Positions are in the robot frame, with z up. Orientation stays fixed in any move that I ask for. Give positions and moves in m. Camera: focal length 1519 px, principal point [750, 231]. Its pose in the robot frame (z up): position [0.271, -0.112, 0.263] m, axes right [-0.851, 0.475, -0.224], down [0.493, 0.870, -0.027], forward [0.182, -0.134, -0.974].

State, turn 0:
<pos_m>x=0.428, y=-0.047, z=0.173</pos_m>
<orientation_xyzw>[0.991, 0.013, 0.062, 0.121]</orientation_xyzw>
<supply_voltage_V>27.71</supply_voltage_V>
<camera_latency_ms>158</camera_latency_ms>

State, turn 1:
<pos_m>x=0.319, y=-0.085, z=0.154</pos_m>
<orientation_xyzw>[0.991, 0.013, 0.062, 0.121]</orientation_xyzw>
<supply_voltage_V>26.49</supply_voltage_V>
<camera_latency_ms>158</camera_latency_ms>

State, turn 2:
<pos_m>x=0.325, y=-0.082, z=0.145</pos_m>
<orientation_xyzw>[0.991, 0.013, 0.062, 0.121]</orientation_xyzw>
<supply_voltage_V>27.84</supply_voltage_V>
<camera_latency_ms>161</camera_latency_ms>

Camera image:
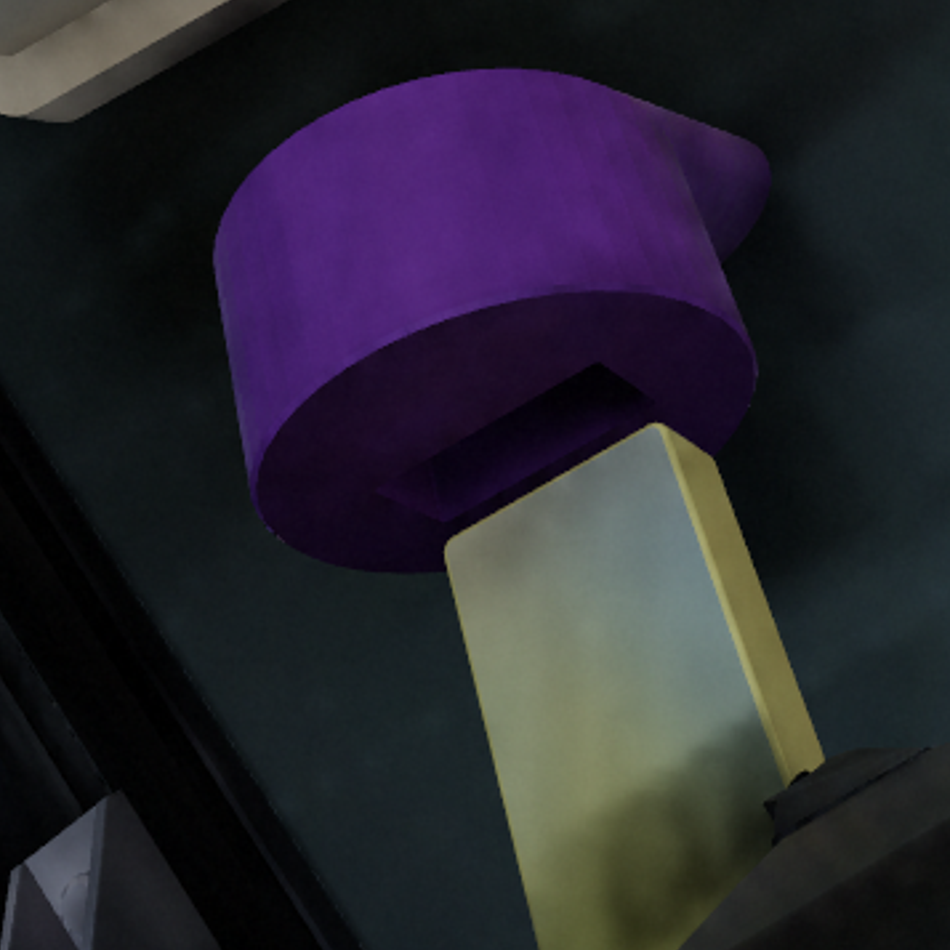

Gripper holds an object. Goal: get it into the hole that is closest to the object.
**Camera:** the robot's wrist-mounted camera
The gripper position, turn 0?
x=0.428, y=-0.047, z=0.173
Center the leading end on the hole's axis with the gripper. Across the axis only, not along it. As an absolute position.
x=0.330, y=-0.081, z=0.144
